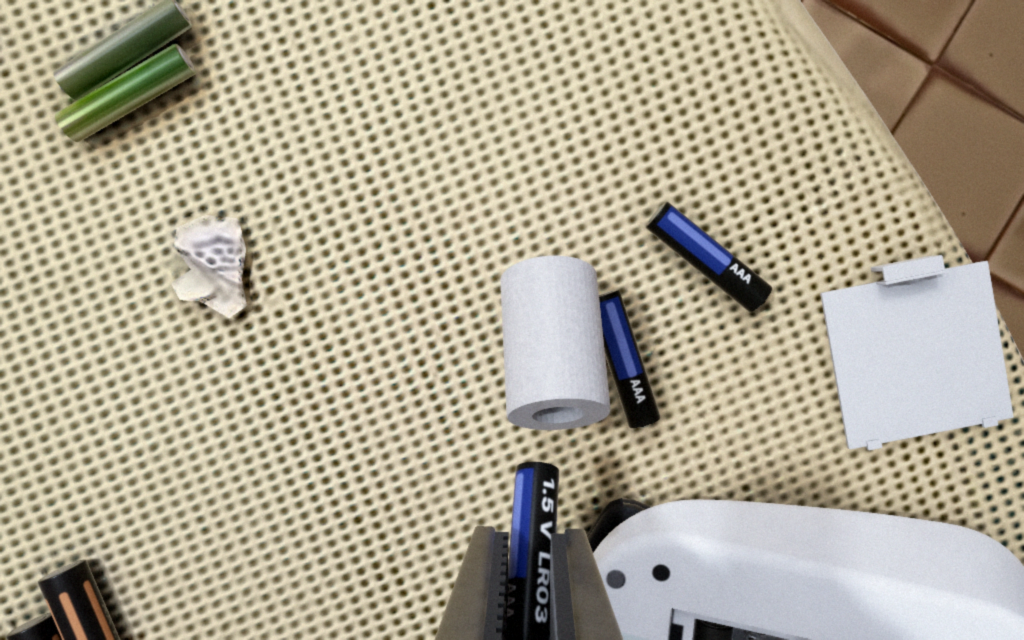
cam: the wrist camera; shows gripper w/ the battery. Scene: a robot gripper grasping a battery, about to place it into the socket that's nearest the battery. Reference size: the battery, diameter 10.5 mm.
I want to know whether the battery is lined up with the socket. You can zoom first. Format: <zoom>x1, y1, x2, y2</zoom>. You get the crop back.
<zoom>400, 350, 690, 640</zoom>
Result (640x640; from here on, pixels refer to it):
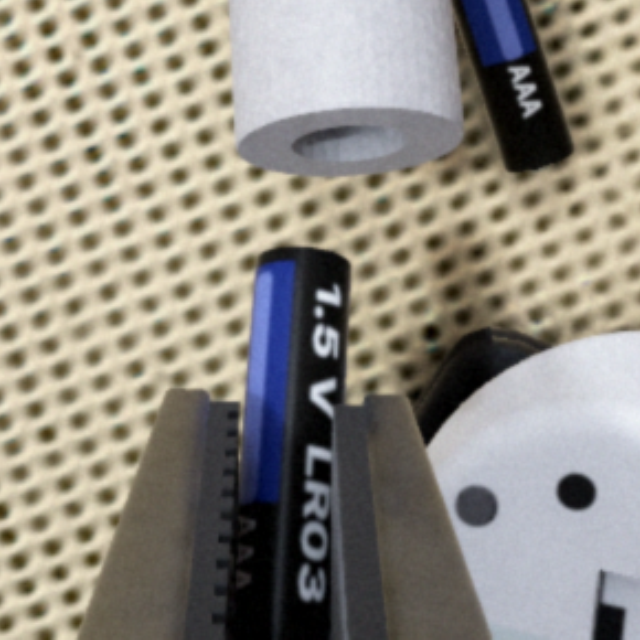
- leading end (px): (304, 258)
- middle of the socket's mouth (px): (350, 143)
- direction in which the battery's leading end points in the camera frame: [0.08, -0.86, 0.50]
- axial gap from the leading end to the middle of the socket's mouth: 1.04 cm
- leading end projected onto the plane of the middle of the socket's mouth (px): (298, 166)
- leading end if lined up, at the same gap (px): (357, 238)

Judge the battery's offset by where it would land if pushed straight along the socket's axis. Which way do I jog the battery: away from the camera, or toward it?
toward

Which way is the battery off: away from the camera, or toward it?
away

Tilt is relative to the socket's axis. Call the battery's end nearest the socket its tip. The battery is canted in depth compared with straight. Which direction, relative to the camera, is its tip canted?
Away from the camera

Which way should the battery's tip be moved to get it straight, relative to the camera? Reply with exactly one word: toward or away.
toward

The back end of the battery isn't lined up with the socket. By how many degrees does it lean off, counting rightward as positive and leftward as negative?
-7°
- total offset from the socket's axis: 0.94 cm
